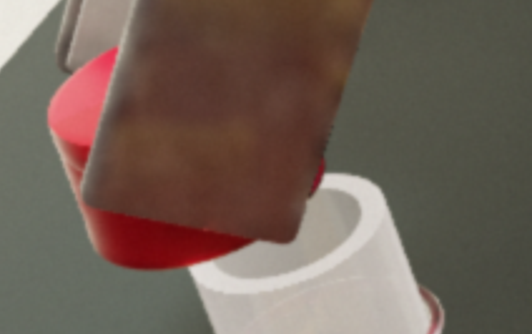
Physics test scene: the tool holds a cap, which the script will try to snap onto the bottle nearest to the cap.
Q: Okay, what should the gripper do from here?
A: Shift the cap 7.5 mm right and 11.1 mm to the near side. Then push it straight on.
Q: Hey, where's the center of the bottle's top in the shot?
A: (286, 232)
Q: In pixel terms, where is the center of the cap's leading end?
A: (207, 200)
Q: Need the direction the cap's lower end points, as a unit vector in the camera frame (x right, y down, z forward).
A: [0.34, 0.81, 0.48]
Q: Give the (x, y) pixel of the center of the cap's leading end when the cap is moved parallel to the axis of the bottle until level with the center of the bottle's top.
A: (213, 215)
